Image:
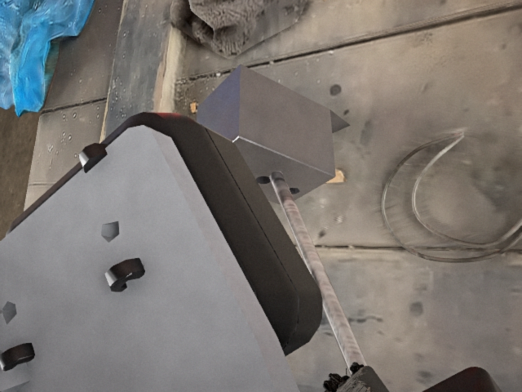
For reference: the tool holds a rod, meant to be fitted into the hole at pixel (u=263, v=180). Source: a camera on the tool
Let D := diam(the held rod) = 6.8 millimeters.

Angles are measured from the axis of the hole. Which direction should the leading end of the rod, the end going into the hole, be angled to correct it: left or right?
right
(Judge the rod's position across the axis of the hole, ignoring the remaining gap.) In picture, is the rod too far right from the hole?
Yes
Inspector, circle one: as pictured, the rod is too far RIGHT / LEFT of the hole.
Right
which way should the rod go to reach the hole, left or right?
left
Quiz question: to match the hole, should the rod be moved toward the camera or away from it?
Away from it
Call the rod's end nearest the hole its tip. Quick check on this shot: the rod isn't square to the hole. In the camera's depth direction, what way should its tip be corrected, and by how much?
Toward the camera, 18°
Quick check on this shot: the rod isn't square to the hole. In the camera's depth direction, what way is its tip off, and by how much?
Away from the camera, 18°
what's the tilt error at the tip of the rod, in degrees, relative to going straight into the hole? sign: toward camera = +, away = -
-18°
